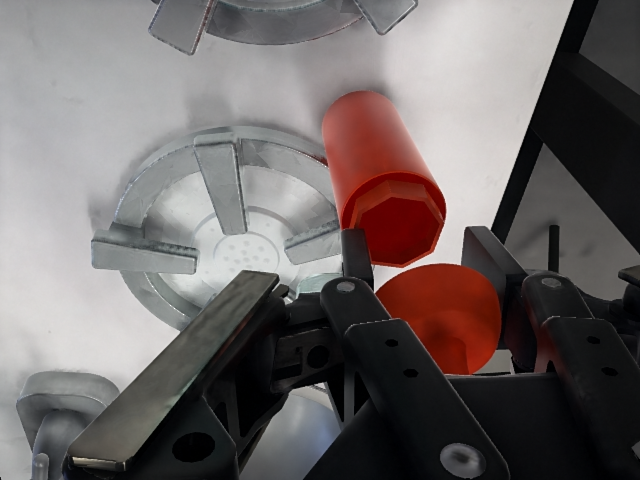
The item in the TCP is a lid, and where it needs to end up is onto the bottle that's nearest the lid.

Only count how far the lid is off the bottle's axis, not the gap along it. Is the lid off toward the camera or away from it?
away
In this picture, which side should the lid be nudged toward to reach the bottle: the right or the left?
It should be nudged toward the left.
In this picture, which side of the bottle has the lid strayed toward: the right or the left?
It has strayed toward the right.
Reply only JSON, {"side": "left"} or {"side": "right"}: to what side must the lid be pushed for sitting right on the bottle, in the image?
{"side": "left"}
